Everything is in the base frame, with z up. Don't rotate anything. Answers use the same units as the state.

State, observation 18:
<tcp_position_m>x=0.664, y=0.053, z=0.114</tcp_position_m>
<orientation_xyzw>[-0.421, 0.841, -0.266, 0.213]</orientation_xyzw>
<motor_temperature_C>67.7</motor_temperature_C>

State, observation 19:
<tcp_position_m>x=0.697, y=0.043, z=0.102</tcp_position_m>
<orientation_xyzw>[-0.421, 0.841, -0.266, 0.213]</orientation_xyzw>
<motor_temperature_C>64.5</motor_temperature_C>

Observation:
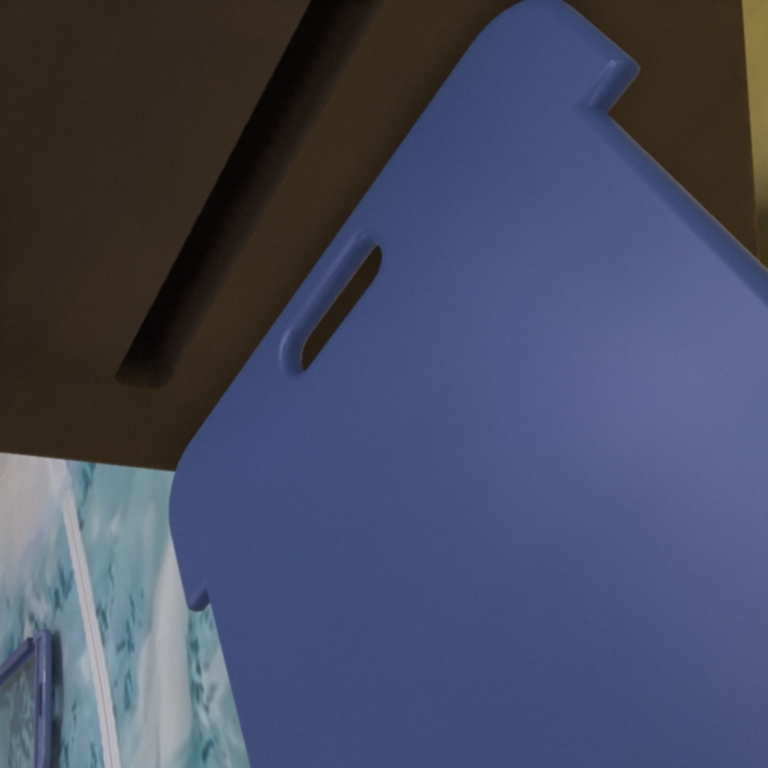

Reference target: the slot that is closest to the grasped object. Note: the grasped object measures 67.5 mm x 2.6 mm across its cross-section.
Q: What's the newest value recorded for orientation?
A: [-0.421, 0.841, -0.266, 0.213]

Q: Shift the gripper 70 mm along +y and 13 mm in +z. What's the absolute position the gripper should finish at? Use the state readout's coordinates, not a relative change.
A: x=0.697, y=0.113, z=0.115
